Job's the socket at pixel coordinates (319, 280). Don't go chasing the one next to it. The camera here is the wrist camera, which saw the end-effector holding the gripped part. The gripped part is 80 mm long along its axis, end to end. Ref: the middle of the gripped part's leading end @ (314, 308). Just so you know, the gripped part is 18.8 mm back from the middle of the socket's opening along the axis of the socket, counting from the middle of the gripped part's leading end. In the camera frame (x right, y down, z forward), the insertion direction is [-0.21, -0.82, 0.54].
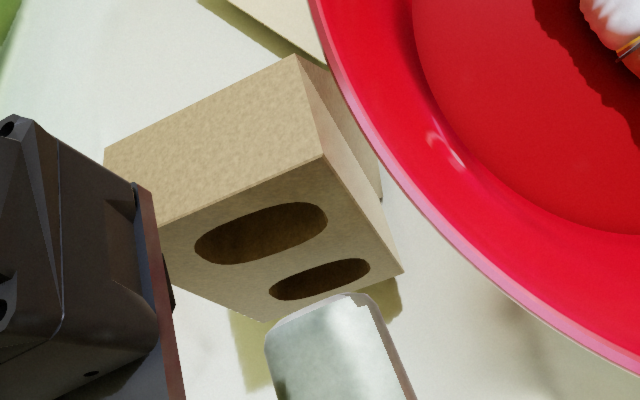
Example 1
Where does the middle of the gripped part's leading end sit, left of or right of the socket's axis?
left
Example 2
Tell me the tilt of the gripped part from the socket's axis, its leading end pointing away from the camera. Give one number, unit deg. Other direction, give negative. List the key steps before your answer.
Leading end at (314, 308)
30 mm back along its center line: (343, 389)
If it were straight, that would be at (332, 391)
The difference has a component of 1.8 px away from the camera
At about 0.47 px/mm, that's 1.8 / 0.47 = 3.8 mm
Its rear end leans asin(3.8 / 30) = 7° that way, so its leading end points toward the camera
Answer: -7
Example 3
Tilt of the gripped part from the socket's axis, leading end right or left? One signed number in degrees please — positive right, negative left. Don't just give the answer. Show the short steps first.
Leading end at (314, 308)
30 mm back along its center line: (343, 389)
If it were straight, that would be at (332, 391)
The difference has a component of 11.4 px right
At about 2.86 px/mm, that's 11.4 / 2.86 = 4.0 mm
Its rear end leans asin(4.0 / 30) = 8° that way, so its leading end points left
Answer: -8
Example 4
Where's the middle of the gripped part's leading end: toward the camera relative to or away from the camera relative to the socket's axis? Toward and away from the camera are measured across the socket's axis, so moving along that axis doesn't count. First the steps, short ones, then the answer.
Leading end at (314, 308), socket at (319, 280)
Gap along the axis ≈ 18.8 mm
Pushed straight in, it lands at (304, 264)
Its miss has a component of 18.8 px toward the camera
Scale that way ≈ 0.94 px/mm
Offset = 18.8 / 0.94 = 20.0 mm
Answer: toward
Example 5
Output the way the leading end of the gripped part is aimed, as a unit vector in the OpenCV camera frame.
[-0.35, -0.84, 0.41]
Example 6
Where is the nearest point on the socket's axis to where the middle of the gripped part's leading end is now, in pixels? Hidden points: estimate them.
(329, 321)
